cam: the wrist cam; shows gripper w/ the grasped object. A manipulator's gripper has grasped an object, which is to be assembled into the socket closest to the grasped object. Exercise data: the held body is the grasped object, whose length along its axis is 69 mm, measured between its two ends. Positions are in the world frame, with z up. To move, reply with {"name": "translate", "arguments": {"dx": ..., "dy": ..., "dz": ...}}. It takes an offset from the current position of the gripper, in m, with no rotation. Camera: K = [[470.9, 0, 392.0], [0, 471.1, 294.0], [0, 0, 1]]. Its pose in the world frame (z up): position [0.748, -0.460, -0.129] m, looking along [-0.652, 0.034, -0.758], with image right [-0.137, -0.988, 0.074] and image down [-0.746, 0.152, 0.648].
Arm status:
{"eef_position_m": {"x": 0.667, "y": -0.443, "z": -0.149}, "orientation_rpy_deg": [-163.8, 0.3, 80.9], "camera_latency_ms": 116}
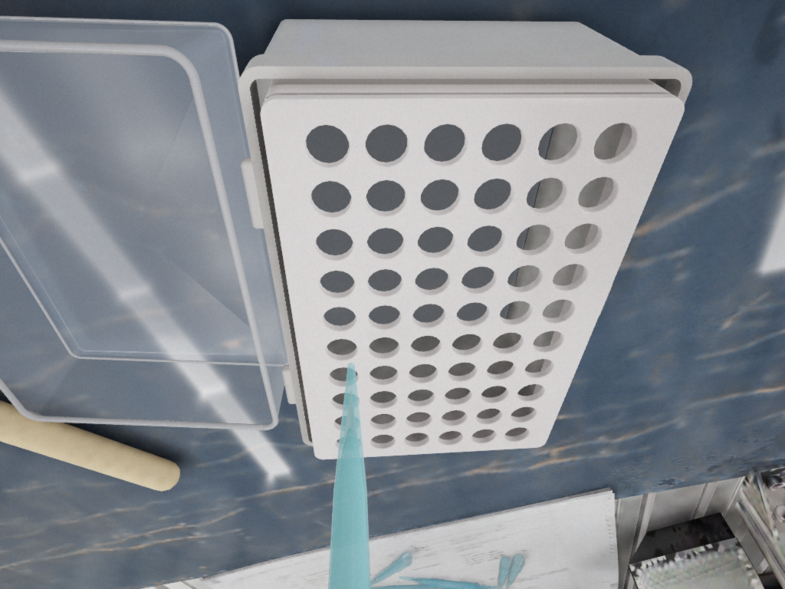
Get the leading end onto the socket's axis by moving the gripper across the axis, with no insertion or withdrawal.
{"name": "translate", "arguments": {"dx": -0.002, "dy": 0.003, "dz": 0.000}}
